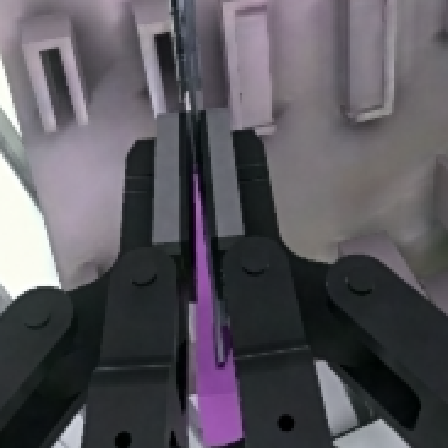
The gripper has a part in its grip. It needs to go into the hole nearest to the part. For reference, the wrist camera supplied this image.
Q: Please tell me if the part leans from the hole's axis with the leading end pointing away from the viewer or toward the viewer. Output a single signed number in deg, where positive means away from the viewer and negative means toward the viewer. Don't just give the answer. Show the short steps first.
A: Leading end at (220, 322)
50 mm back along its center line: (205, 172)
If it were straight, that would be at (204, 181)
The difference has a component of 9.4 px away from the viewer
At about 2.39 px/mm, that's 9.4 / 2.39 = 3.9 mm
Its back end leans asin(3.9 / 50) = 4° that way, so its leading end points toward the viewer
Final answer: -4
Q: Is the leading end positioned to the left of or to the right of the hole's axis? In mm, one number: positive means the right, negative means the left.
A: 0.1
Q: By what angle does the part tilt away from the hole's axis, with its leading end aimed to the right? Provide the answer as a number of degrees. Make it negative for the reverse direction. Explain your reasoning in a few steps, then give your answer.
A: Leading end at (220, 322)
50 mm back along its center line: (205, 172)
If it were straight, that would be at (204, 181)
The difference has a component of 1.7 px to the right
At about 3.98 px/mm, that's 1.7 / 3.98 = 0.4 mm
Its back end leans asin(0.4 / 50) = 0° that way
Final answer: 0
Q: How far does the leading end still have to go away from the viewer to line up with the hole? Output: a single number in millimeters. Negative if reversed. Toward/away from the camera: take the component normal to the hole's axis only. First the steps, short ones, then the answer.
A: Leading end at (220, 322), hole at (220, 324)
Gap along the axis ≈ 7.5 mm
Pushed straight in, it lands at (223, 340)
Its miss has a component of 16.8 px toward the viewer
Scale that way ≈ 2.72 px/mm
Offset = 16.8 / 2.72 = 6.2 mm
Final answer: 6.2
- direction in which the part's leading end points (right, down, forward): [0.07, 0.91, 0.42]
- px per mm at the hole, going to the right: 3.4
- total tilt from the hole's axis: 5°
